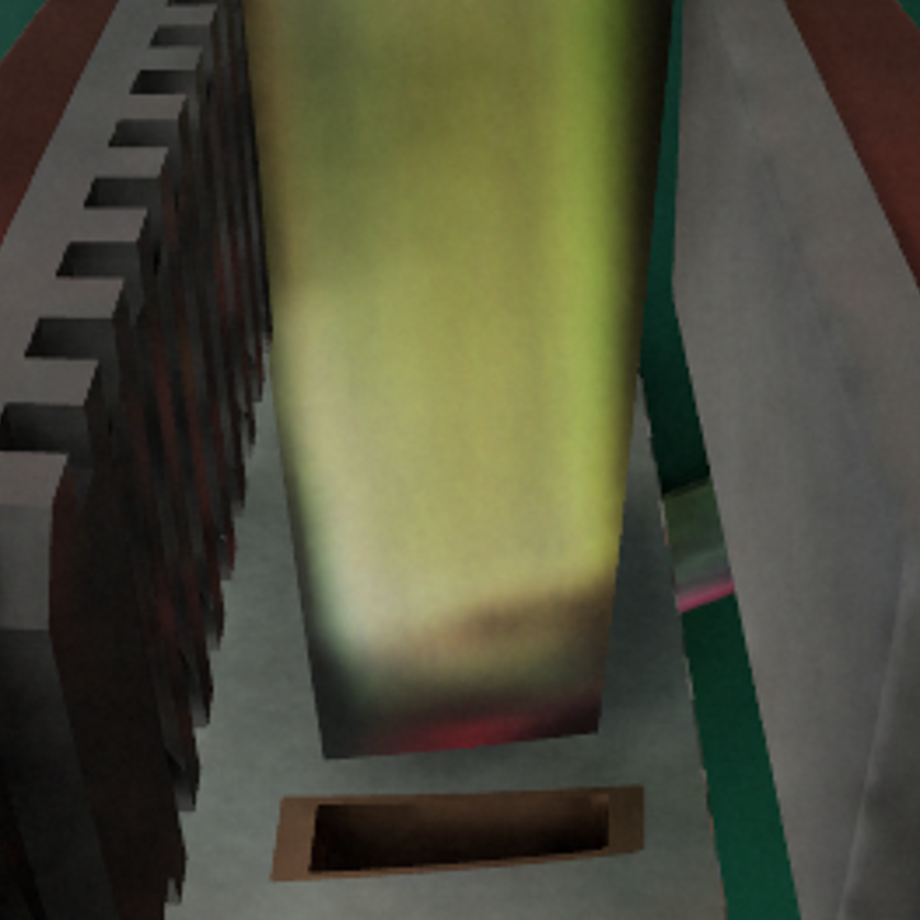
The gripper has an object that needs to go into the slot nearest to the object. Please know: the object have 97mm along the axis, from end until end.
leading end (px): (463, 729)
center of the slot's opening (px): (461, 835)
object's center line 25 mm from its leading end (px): (456, 478)
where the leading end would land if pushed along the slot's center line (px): (464, 769)
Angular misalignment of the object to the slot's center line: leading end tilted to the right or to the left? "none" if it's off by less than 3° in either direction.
none
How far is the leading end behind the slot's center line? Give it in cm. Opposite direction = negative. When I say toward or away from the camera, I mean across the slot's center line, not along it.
0.53
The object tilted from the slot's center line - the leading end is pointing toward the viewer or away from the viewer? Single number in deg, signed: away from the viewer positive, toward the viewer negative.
1
